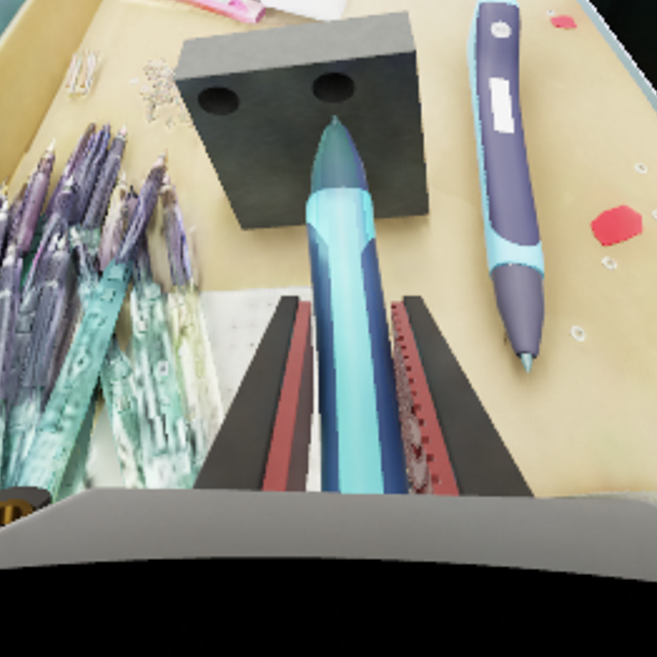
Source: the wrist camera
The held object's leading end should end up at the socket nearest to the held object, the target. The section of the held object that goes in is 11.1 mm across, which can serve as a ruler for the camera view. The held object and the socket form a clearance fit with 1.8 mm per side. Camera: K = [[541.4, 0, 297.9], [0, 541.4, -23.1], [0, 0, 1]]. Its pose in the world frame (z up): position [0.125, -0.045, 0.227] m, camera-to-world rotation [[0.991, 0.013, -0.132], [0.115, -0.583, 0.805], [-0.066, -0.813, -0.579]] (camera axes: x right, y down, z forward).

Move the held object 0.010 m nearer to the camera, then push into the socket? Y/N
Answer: No. Tilt the held object's rear end 4.1° nearer to the camera, pivoting on its leading end. Then make that move, and push it straight in.

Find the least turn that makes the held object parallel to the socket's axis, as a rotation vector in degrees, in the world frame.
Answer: [-4, 0, 0]

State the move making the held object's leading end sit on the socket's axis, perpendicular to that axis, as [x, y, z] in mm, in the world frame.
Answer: [0.0, 0.0, 9.9]

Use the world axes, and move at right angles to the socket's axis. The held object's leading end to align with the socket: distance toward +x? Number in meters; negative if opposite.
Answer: 0.000

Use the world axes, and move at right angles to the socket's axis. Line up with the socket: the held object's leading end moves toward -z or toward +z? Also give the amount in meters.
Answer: 0.010 m +z

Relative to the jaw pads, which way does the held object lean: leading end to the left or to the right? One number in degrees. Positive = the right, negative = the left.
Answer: -0.5

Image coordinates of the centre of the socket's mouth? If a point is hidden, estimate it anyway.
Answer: (333, 88)

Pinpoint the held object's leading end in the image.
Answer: (334, 116)

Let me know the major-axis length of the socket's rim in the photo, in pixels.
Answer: 44

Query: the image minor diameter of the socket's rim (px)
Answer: 30

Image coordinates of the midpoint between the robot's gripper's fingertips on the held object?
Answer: (353, 354)

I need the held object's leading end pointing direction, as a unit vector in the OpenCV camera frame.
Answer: [0.02, -0.64, 0.77]

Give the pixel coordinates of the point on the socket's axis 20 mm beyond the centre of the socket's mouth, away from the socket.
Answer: (335, 136)

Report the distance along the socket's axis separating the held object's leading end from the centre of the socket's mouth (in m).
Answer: 0.004

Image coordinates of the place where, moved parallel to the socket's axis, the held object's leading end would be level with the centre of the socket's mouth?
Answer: (334, 107)
